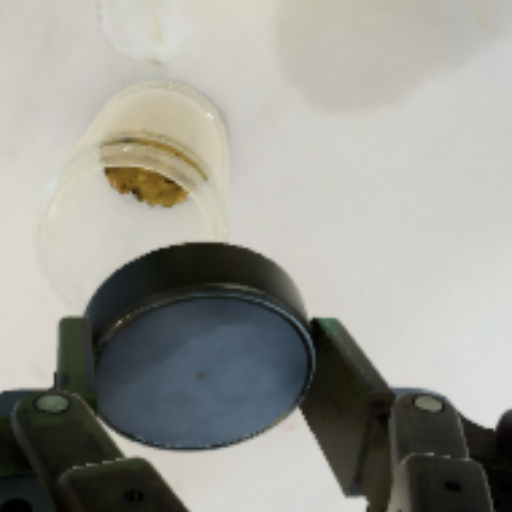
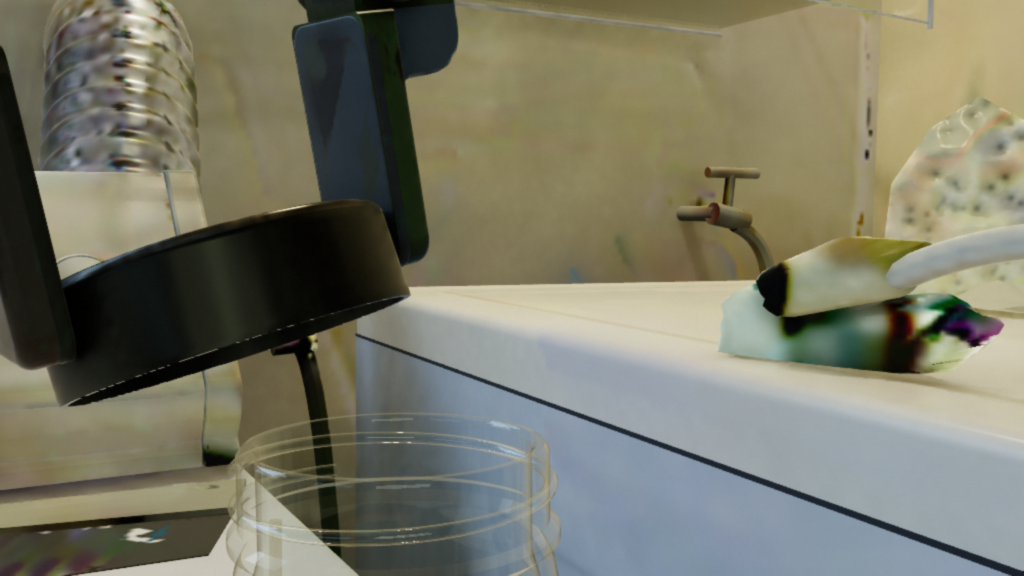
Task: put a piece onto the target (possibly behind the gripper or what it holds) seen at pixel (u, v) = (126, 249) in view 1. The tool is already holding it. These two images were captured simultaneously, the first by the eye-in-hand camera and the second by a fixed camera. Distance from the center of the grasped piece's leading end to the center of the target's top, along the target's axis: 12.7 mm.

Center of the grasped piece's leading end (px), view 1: (194, 332)
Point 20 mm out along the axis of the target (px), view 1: (113, 282)
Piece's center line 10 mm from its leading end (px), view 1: (199, 364)
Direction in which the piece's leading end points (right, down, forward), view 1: [0.01, -0.65, 0.76]
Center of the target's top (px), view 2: (396, 439)
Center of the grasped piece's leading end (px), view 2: (244, 351)
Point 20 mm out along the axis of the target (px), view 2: (397, 302)
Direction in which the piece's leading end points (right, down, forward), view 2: [0.32, 0.95, -0.03]
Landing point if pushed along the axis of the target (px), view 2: (244, 438)
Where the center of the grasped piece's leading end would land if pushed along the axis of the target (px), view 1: (197, 308)

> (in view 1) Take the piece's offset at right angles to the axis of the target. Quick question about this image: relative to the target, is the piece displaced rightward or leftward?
It's displaced rightward.

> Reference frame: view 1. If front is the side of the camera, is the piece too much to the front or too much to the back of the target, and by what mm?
Too much to the back, 10.1 mm.

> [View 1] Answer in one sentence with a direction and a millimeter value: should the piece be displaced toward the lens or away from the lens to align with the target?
It should be displaced 10.1 mm toward the lens.

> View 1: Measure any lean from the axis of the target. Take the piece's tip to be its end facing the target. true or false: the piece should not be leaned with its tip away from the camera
false

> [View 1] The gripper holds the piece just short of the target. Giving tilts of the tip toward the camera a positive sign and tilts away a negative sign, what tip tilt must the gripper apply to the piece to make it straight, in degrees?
-15°

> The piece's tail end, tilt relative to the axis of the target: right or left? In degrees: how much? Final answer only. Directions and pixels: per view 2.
18° left
